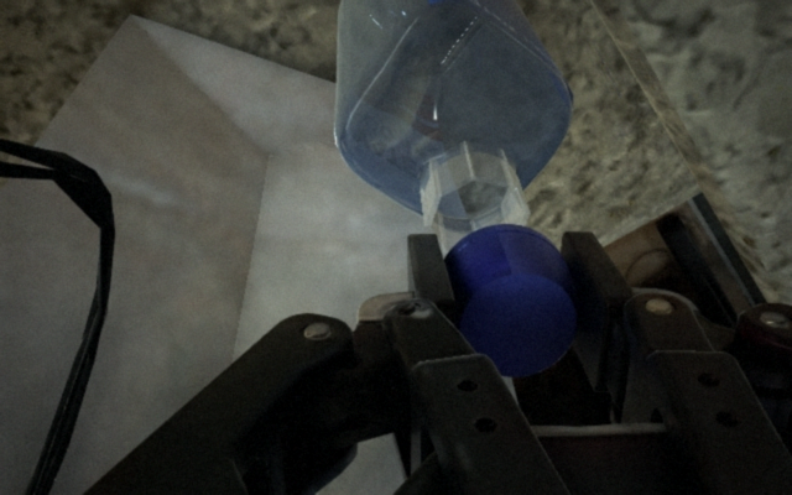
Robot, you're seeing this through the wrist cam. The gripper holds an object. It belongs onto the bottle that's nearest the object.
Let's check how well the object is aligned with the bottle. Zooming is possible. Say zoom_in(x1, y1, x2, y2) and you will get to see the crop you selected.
zoom_in(360, 130, 650, 420)
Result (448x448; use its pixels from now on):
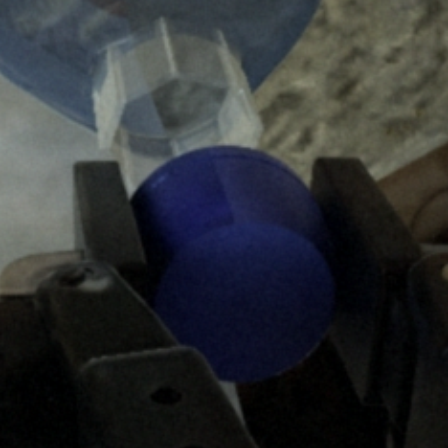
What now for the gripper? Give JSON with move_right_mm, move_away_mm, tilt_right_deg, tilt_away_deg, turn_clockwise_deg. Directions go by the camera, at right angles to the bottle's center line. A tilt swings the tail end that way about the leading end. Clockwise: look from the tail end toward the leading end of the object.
{"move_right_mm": -1.8, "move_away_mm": -10.7, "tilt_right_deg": -3, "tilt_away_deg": 14, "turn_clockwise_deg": 0}
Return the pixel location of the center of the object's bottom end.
x=217, y=237
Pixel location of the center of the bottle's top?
x=182, y=140
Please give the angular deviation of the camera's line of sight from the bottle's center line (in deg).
36
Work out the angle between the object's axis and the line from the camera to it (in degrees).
27
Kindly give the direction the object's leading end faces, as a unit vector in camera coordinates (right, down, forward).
[-0.03, -0.38, 0.92]
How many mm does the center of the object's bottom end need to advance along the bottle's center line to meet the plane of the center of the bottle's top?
12.7 mm
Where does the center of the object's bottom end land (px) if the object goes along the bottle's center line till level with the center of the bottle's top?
x=205, y=188
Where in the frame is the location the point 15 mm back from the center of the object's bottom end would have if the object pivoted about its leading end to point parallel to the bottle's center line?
x=234, y=304
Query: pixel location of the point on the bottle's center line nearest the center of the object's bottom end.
x=193, y=188
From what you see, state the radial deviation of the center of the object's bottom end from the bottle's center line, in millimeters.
10.9
